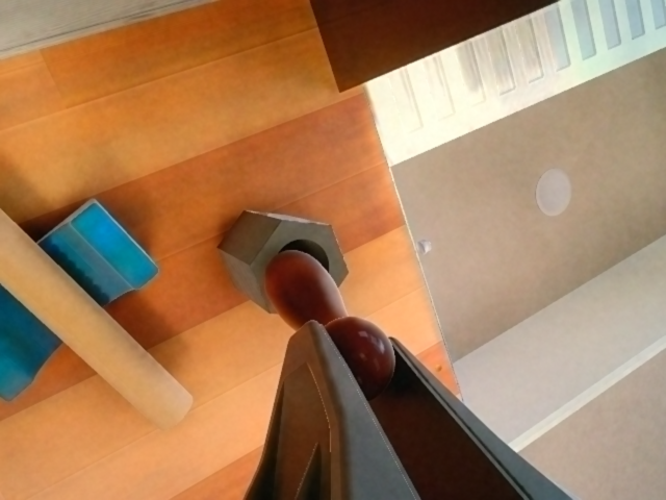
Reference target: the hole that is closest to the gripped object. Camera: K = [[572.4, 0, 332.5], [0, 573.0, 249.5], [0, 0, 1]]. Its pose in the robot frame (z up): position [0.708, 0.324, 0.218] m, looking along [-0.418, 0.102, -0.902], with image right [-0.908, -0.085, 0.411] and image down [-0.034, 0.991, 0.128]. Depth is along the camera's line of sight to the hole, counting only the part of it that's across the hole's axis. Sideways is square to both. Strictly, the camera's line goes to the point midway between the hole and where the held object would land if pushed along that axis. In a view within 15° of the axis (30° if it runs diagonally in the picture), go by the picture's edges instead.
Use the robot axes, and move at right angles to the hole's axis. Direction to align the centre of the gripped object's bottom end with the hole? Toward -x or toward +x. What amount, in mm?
-x, 5.3 mm
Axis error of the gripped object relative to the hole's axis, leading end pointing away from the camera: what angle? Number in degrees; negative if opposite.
4
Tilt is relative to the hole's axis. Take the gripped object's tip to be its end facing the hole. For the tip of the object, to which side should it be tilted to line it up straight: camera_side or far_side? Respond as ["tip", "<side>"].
["tip", "camera_side"]
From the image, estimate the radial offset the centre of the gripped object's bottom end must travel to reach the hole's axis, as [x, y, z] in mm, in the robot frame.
[-5.3, -1.5, 0.0]
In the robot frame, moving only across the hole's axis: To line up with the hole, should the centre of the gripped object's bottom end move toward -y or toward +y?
-y
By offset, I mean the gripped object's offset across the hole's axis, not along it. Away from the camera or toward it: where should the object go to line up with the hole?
Away from it
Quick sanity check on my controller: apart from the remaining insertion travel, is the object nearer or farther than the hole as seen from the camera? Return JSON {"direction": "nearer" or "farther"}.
{"direction": "nearer"}
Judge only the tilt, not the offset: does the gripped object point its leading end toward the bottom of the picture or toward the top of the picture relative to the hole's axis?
Up
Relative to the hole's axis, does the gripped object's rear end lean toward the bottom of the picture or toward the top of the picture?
Down
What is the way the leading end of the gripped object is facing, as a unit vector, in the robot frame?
[-0.13, -0.12, -0.98]
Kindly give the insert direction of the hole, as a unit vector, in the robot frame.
[0.00, 0.00, -1.00]
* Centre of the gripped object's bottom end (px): [290, 275]
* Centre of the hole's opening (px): [301, 269]
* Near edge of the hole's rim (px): [275, 257]
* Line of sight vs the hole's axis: 23 degrees
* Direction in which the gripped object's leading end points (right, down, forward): [-0.28, -0.24, 0.93]
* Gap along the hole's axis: 3.8 mm
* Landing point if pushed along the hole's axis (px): [285, 273]
